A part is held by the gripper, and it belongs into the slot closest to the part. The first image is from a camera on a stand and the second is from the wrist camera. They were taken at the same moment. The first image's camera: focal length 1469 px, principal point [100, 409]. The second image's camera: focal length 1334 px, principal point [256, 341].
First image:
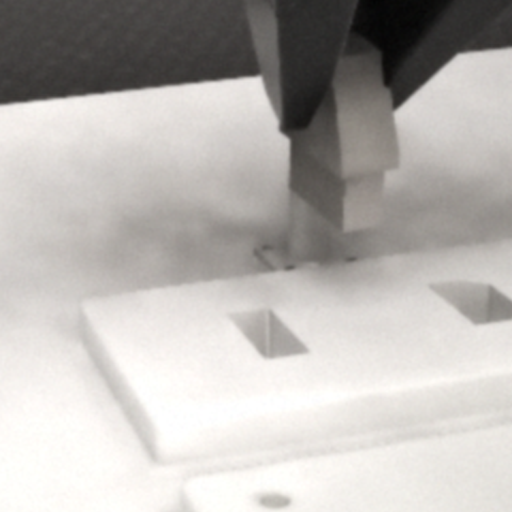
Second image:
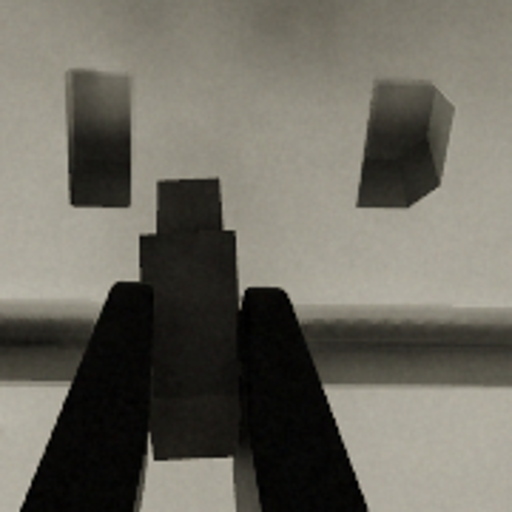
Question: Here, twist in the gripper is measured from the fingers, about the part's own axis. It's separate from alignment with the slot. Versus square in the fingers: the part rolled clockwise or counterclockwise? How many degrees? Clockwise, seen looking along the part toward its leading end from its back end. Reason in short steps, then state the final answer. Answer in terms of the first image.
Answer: Across its leading end, its midline runs from [314, 209] to [351, 202]
Square in the fingers, that would run from [313, 208] to [353, 203]
So it's rolled about 7° counterclockwise
Answer: counterclockwise, 7 deg

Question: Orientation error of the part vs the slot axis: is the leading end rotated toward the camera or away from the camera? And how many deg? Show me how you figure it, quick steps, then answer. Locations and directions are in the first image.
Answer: Leading end at [333, 205]
20 mm back along its center line: [340, 82]
If it were straight, that would be at [336, 79]
The difference has a component of 3.2 px toward the camera
At about 1.7 px/mm, that's 3.2 / 1.7 = 1.9 mm
Its back end leans asin(1.9 / 20) = 5° that way, so its leading end points away from the camera
Answer: away, 5 deg

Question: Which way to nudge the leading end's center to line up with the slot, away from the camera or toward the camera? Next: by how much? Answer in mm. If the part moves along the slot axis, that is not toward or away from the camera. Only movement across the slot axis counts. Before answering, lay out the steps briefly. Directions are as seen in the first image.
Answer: The first image: leading end at [333, 205], slot at [267, 331]
The second image: leading end at [194, 243], slot at [99, 141]
Let g be the gap along the axis, d the offset away from the first image's camera, and s the offset to the right in the first image
s ≈ 10.2 mm
In the first image it looks 19.6 mm out along the axis: 0.91 g + 0.4 d - 0.01 s = 19.6
In the second image it looks 10.1 mm out along the axis: 0.56 g - 0.79 d + 0.24 s = 10.1
Solving: g = 19.8 mm, d = 4.3 mm
Answer: toward, 4.3 mm

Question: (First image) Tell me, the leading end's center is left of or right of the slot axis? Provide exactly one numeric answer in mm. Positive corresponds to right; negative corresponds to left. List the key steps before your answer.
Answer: Leading end at [333, 205], slot at [267, 331]
Gap along the axis ≈ 19.6 mm
Pushed straight in, it lands at [330, 321]
Its miss has a component of 63.5 px right
Scale that way ≈ 6.24 px/mm
Offset = 63.5 / 6.24 = 10.2 mm
Answer: +10.2

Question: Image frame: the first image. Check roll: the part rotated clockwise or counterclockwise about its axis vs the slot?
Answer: counterclockwise

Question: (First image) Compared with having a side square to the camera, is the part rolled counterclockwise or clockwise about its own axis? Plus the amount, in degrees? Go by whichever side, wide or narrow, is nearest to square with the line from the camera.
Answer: counterclockwise, 29 deg

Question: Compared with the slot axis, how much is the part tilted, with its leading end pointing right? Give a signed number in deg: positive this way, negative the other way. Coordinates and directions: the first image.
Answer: -2

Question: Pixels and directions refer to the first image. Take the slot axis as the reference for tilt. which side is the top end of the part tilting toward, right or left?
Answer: right
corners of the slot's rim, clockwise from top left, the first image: [225, 312], [268, 306], [311, 351], [265, 358]
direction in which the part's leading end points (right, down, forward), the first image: [0.03, 0.85, 0.53]
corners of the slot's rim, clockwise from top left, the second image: [65, 69], [131, 71], [131, 208], [70, 206]
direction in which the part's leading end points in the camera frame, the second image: [-0.03, -0.74, 0.67]
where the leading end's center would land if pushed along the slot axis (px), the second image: [192, 141]
